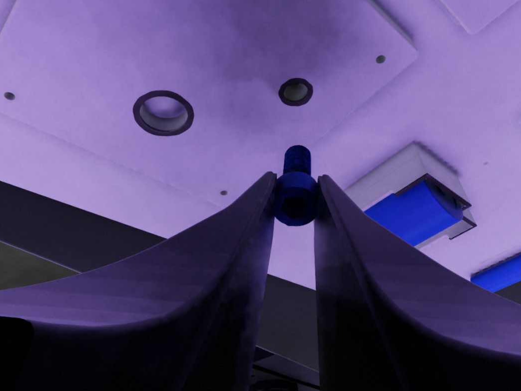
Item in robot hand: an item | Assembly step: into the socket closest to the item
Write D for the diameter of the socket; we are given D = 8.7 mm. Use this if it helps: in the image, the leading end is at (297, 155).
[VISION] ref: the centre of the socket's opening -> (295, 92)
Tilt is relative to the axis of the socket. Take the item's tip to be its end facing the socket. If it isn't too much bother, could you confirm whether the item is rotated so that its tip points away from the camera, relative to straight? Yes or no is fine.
Yes
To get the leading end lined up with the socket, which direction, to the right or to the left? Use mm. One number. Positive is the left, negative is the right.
-3
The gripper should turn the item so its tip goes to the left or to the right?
So the tip goes to the left.
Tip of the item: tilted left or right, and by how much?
Right by 6°
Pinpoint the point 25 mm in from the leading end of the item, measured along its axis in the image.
(295, 200)
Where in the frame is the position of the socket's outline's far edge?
(297, 102)
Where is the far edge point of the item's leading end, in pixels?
(299, 167)
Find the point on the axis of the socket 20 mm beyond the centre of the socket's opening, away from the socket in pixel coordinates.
(303, 130)
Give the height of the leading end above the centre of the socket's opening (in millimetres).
32 mm
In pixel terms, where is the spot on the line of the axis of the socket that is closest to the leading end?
(308, 155)
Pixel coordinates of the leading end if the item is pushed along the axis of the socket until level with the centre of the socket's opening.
(286, 92)
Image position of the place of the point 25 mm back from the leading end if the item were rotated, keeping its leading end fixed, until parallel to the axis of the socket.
(309, 220)
